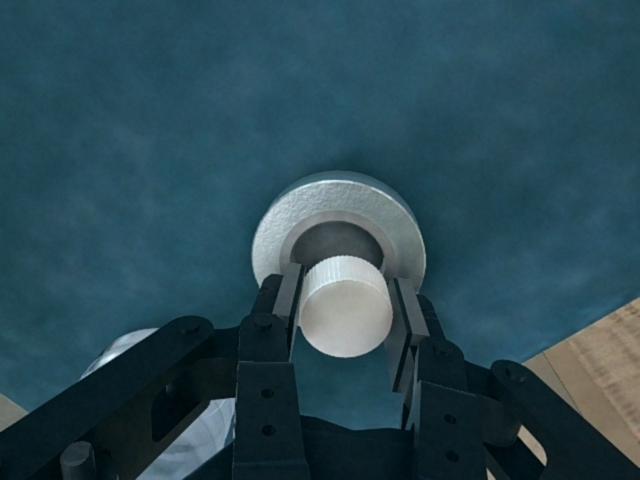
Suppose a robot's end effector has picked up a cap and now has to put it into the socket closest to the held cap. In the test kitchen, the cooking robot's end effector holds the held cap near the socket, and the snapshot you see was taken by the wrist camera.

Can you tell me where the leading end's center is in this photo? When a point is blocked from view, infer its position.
(343, 294)
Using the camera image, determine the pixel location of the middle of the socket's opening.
(336, 265)
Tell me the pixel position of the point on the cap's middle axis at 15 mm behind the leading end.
(345, 316)
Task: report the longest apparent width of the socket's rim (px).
95 px
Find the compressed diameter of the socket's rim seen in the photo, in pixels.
84 px
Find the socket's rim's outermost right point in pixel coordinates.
(384, 270)
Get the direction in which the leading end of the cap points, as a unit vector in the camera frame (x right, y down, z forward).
[0.00, -0.38, 0.93]
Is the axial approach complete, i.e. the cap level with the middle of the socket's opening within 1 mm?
No
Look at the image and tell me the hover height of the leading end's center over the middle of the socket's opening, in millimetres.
6.0 mm
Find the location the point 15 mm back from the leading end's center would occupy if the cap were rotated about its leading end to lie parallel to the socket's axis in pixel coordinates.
(341, 317)
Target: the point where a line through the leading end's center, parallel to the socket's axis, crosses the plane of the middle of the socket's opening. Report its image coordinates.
(344, 286)
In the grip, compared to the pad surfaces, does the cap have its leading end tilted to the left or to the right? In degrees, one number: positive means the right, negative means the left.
-3
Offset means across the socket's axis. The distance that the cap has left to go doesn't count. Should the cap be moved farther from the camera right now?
No
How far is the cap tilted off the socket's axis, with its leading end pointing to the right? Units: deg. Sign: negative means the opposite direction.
-6
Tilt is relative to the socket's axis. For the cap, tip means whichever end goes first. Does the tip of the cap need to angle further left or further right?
Further right
